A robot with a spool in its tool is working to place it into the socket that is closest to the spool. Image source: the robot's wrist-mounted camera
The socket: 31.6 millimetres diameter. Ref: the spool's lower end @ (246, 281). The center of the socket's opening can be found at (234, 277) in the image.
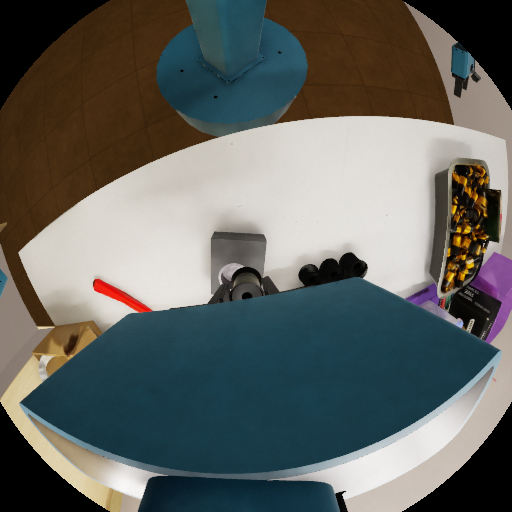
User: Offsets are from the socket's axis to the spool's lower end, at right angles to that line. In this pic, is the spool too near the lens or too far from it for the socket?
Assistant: Too near
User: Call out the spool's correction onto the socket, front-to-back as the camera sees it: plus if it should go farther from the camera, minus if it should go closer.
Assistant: +12.5 mm
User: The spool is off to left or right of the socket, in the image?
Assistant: Right
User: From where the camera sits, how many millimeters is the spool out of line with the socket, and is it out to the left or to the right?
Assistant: 13.4 mm, to the right
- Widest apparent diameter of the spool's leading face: 31 px
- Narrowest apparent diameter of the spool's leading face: 27 px
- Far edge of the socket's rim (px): (234, 289)
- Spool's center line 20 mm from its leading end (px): (246, 290)
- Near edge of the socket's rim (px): (234, 265)
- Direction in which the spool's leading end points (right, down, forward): [-0.05, -0.33, 0.94]
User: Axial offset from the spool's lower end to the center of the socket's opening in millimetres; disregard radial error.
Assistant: Can't tell exactly from this far: probably 16 to 40 mm. A closer look would settle it.
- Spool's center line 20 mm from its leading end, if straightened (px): (247, 291)
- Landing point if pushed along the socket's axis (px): (245, 268)
